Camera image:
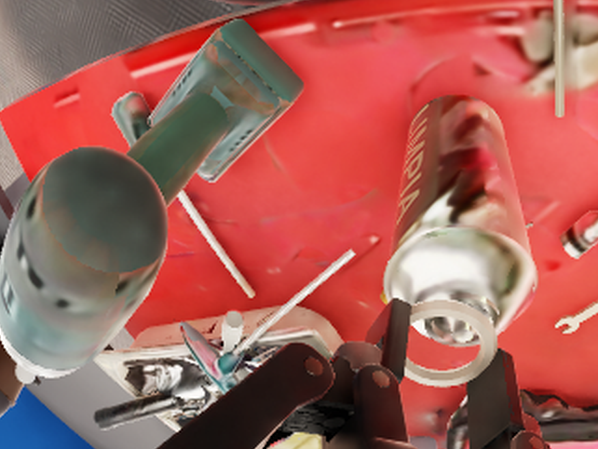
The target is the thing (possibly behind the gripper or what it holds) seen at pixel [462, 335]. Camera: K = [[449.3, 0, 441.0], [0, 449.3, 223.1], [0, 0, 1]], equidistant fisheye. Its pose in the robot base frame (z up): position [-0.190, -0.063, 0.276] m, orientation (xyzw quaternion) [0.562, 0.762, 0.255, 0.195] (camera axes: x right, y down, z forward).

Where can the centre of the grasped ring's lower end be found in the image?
(441, 340)
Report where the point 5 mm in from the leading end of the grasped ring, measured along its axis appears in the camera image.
(440, 349)
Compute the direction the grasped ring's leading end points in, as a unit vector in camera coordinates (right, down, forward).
[0.02, -0.45, 0.89]
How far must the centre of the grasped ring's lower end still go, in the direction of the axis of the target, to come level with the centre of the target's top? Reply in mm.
5.8 mm
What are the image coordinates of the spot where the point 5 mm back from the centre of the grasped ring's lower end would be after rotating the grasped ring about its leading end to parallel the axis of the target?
(441, 351)
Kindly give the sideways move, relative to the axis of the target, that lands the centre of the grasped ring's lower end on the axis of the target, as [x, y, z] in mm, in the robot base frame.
[1.7, 8.9, 0.0]
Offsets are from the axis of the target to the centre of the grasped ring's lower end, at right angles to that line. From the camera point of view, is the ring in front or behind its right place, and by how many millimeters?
In front, 4.4 mm
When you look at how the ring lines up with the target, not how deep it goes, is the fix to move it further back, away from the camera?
Yes
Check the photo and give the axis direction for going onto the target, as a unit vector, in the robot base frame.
[0.00, 0.00, -1.00]
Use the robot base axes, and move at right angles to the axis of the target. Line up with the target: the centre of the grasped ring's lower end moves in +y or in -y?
+y
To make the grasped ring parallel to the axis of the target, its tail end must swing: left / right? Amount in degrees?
0°
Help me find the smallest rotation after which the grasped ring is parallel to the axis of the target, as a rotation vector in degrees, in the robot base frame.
[-4, 10, 0]
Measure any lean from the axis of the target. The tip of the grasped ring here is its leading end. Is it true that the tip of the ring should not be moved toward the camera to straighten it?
No
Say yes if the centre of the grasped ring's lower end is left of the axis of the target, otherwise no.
Yes
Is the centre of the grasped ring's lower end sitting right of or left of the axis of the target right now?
Left
